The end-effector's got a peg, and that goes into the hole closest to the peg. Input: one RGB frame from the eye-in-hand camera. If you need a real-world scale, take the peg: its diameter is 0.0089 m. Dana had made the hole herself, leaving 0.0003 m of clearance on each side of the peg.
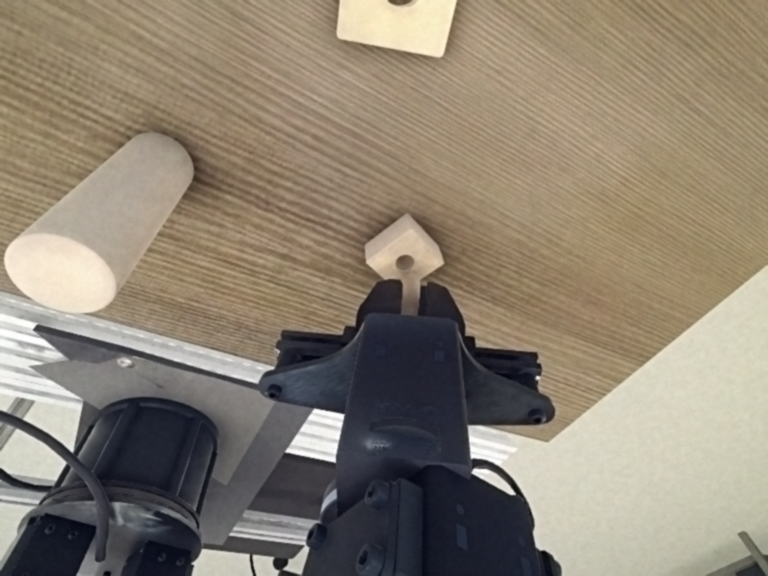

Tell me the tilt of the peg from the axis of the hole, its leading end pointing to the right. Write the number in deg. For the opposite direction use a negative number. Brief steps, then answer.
Leading end at (411, 276)
30 mm back along its center line: (409, 308)
If it were straight, that would be at (420, 313)
The difference has a component of 9.3 px to the left
At about 2.12 px/mm, that's 9.3 / 2.12 = 4.4 mm
Its tail end leans asin(4.4 / 30) = 8° that way, so its leading end points to the right
=> 8
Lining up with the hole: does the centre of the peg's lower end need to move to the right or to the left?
Left
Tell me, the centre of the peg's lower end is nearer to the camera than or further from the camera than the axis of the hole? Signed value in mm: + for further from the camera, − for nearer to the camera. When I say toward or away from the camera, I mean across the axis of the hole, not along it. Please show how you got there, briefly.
Leading end at (411, 276), hole at (405, 263)
Gap along the axis ≈ 1.7 mm
Pushed straight in, it lands at (411, 274)
Its miss has a component of 12.7 px further from the camera
Scale that way ≈ 1.54 px/mm
Offset = 12.7 / 1.54 = 8.2 mm
=> 8.2
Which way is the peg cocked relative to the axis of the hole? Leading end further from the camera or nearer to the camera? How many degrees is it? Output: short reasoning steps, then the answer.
Leading end at (411, 276)
30 mm back along its center line: (409, 308)
If it were straight, that would be at (420, 313)
The difference has a component of 6.3 px nearer to the camera
At about 1.59 px/mm, that's 6.3 / 1.59 = 4.0 mm
Its tail end leans asin(4.0 / 30) = 8° that way, so its leading end points further from the camera
=> Further, 8 degrees
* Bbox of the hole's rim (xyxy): [395, 255, 414, 270]
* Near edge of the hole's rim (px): (403, 255)
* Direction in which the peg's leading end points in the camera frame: [0.09, -0.52, 0.85]
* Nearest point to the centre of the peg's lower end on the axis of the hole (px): (405, 265)
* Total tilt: 11 degrees
